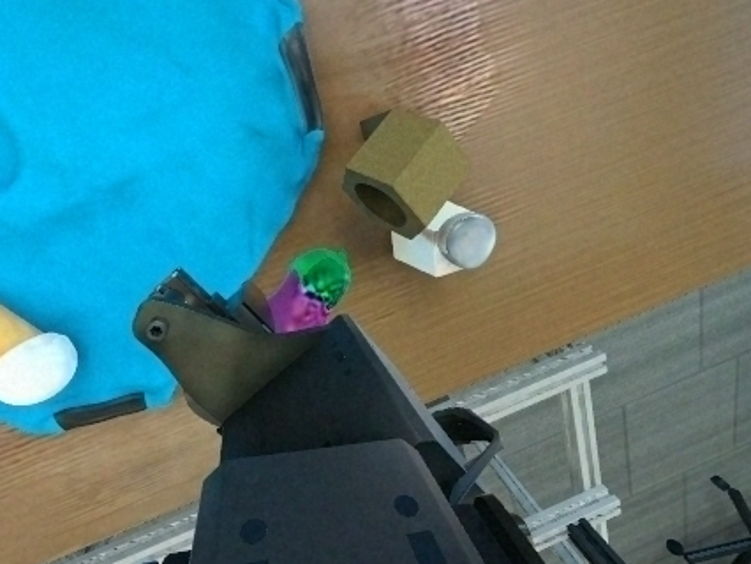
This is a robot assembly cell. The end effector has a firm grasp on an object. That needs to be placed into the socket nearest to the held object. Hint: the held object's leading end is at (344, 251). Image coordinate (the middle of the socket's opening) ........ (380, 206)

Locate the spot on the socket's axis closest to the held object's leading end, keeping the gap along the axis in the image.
(346, 249)
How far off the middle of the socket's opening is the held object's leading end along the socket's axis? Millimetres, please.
25.6 mm
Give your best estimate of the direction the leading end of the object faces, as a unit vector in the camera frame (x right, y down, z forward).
[0.67, -0.73, 0.13]
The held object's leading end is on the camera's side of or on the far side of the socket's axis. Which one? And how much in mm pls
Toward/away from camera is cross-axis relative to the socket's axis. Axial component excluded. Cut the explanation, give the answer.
Far side, 5.0 mm
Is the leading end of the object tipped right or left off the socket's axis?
Right
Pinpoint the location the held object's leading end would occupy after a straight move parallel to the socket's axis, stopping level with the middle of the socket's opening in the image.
(377, 209)
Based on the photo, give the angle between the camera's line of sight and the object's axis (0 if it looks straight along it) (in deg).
79°
